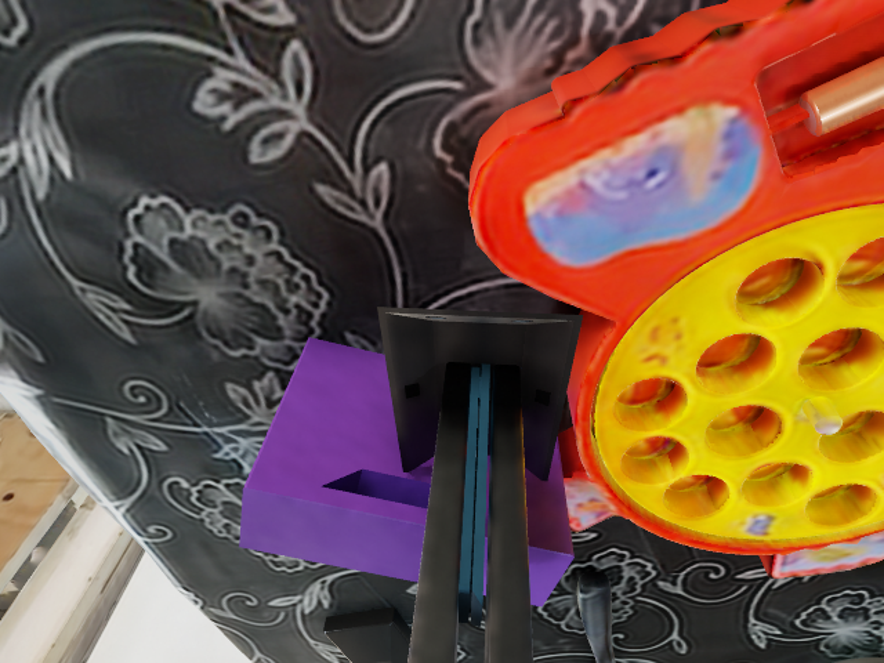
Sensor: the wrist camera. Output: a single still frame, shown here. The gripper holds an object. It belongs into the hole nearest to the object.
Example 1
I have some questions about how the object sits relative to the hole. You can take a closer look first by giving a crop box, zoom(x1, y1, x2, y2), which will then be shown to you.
zoom(210, 140, 640, 570)
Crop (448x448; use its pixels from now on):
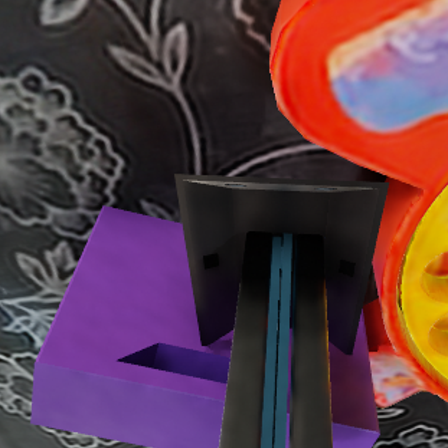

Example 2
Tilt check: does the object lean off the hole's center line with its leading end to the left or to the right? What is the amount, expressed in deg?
Right, 12°

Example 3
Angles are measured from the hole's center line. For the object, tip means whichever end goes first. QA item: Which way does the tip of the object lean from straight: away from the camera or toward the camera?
The tip leans 15° away from the camera.

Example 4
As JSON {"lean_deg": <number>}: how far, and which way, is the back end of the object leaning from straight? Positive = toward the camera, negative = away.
{"lean_deg": 15}

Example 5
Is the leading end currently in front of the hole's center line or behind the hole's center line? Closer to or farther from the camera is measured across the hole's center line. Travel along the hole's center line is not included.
Behind

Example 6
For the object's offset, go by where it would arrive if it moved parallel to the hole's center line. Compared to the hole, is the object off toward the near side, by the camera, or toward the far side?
Toward the far side, 12.8 mm.

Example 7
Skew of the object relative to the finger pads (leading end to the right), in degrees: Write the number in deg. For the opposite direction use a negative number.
0

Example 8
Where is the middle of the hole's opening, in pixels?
(195, 363)

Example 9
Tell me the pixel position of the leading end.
(276, 337)

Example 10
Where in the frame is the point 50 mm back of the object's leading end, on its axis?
(279, 219)

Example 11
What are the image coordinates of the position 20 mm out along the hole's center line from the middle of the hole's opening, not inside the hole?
(211, 313)

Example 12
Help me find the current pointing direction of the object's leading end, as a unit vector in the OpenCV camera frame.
[0.03, 0.68, 0.73]

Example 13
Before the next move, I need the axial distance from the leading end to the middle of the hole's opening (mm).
6.8 mm

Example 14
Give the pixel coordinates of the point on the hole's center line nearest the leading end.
(200, 347)

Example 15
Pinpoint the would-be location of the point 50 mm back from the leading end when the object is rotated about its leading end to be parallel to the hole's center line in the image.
(335, 195)

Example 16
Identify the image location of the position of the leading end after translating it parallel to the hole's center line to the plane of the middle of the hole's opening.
(270, 353)
